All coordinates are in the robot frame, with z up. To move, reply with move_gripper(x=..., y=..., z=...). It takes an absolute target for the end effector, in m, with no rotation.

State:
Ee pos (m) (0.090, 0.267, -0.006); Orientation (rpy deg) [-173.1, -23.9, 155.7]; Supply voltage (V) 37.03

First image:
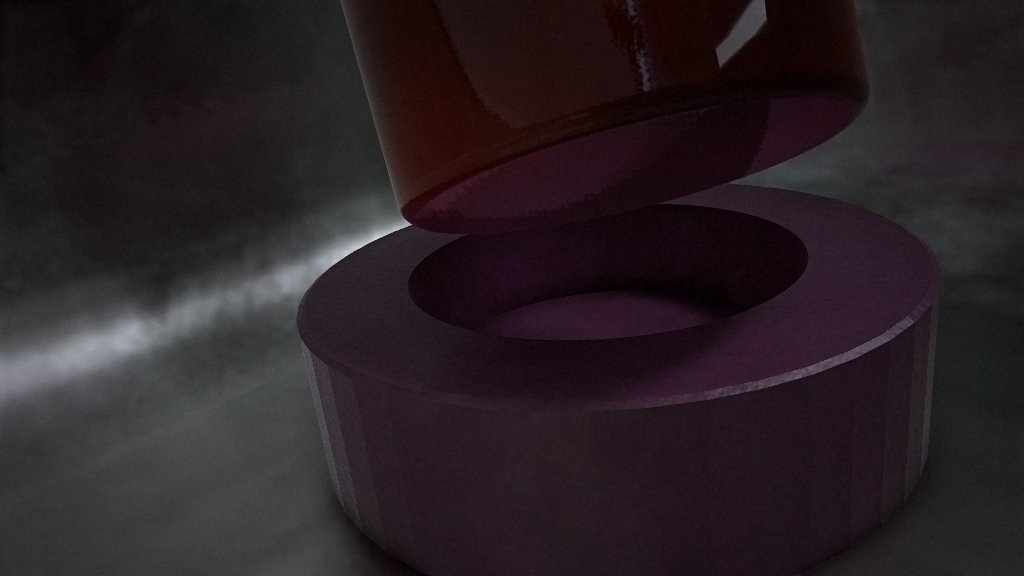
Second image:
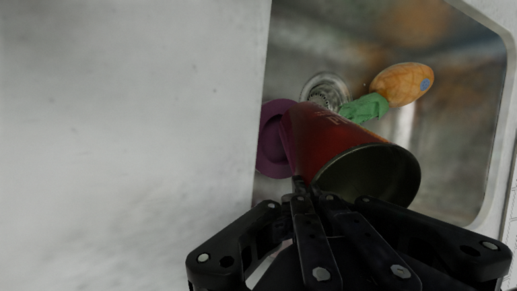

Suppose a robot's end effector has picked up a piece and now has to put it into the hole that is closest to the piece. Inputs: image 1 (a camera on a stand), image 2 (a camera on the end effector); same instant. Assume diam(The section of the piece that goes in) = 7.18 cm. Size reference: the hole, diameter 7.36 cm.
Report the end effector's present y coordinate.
0.267

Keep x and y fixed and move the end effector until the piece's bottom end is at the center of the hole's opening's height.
move_gripper(x=0.090, y=0.267, z=-0.027)

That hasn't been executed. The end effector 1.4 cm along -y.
move_gripper(x=0.090, y=0.253, z=-0.006)
